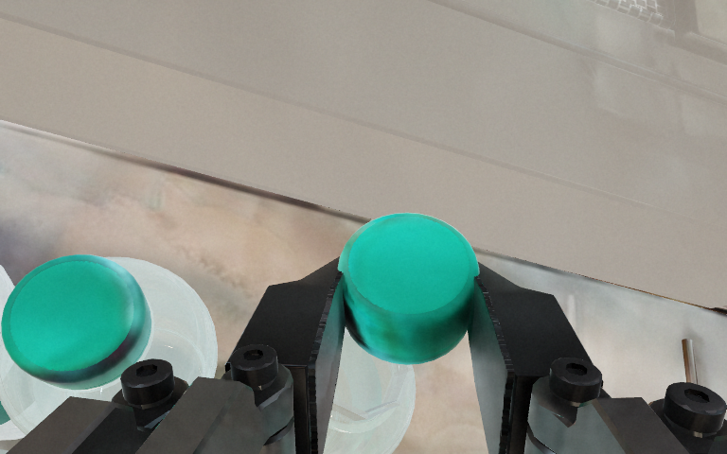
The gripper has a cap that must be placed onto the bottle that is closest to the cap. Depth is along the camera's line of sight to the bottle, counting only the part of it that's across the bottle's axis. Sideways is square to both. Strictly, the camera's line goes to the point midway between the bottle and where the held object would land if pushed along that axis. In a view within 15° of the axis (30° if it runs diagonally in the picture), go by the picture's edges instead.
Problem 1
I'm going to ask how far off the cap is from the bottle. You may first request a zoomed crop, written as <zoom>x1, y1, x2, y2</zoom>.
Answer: <zoom>240, 134, 560, 454</zoom>
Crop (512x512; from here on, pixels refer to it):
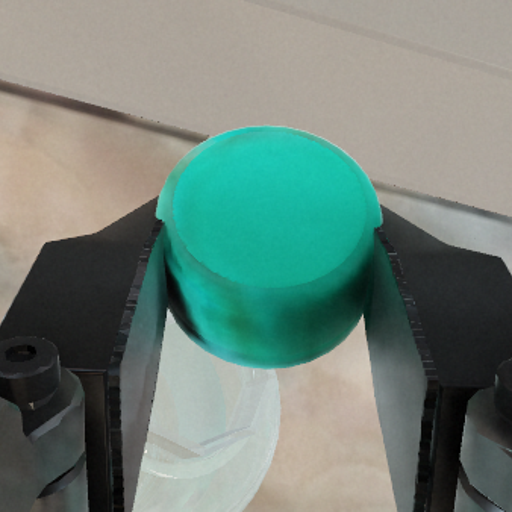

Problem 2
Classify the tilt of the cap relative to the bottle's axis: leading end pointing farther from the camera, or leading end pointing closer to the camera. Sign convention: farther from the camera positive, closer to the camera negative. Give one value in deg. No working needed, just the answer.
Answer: 6

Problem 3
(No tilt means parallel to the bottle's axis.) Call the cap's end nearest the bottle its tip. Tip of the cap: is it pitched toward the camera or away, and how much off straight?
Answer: Away, 6°

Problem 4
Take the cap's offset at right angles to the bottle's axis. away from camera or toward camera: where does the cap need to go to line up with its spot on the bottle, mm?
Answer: toward camera, 9.4 mm

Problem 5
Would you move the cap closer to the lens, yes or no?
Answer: Yes

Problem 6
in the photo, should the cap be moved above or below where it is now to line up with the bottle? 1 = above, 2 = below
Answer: 2

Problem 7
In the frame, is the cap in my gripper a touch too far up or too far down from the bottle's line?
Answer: up

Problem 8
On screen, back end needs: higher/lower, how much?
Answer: Lower, 24°

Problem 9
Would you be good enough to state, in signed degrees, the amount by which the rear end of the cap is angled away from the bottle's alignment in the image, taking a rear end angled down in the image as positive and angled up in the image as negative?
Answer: -24°
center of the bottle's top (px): [203, 373]
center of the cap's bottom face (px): [265, 274]
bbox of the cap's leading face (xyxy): [161, 191, 369, 370]
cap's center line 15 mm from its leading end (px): [268, 215]
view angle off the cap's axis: 32°
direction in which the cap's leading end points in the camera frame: [0.03, 0.64, 0.77]

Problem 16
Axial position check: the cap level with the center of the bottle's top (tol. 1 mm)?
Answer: no
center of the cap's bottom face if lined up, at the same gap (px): [242, 355]
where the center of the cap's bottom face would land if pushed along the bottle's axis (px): [224, 301]
